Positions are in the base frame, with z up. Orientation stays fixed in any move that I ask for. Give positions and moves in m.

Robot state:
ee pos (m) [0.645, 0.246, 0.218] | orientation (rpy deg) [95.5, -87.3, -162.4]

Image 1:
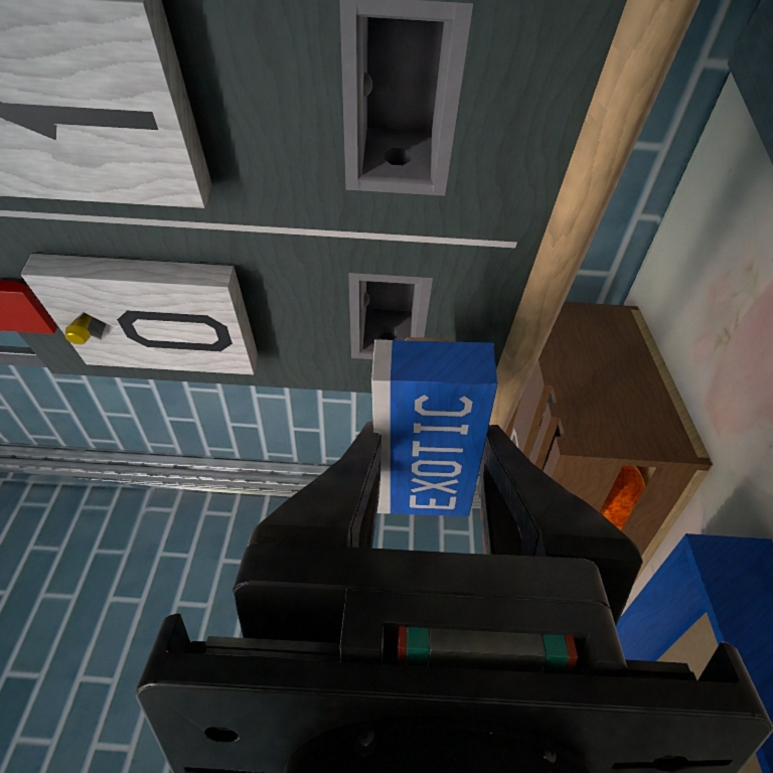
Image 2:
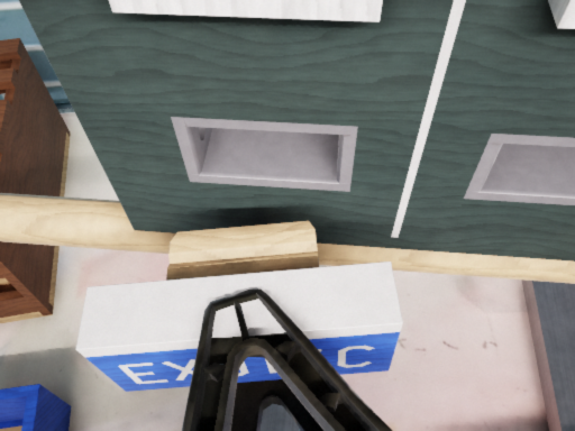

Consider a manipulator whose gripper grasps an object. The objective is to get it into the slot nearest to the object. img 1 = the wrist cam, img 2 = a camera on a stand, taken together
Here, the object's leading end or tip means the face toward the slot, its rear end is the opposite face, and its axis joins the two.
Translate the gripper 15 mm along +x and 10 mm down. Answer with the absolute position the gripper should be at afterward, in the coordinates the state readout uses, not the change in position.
[0.660, 0.246, 0.208]
